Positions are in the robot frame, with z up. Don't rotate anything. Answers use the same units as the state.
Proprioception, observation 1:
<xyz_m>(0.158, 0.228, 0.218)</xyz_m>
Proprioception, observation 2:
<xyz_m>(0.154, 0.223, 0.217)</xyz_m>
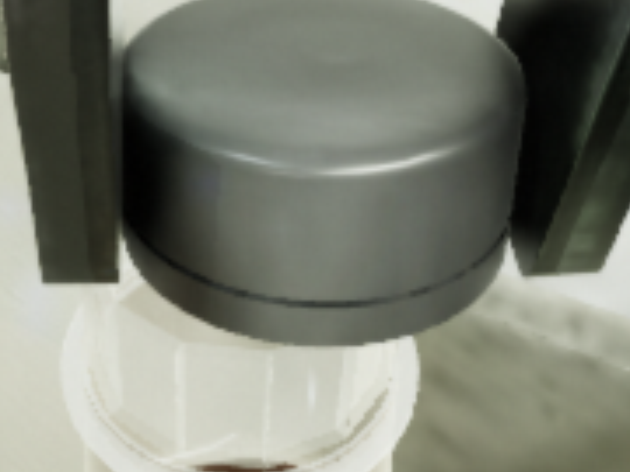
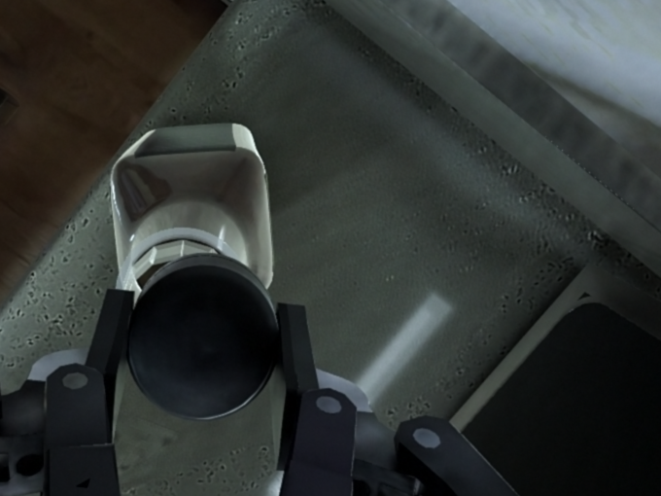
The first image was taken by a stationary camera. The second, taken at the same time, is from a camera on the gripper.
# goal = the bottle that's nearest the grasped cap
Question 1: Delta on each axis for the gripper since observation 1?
(-0.004, -0.005, -0.001)
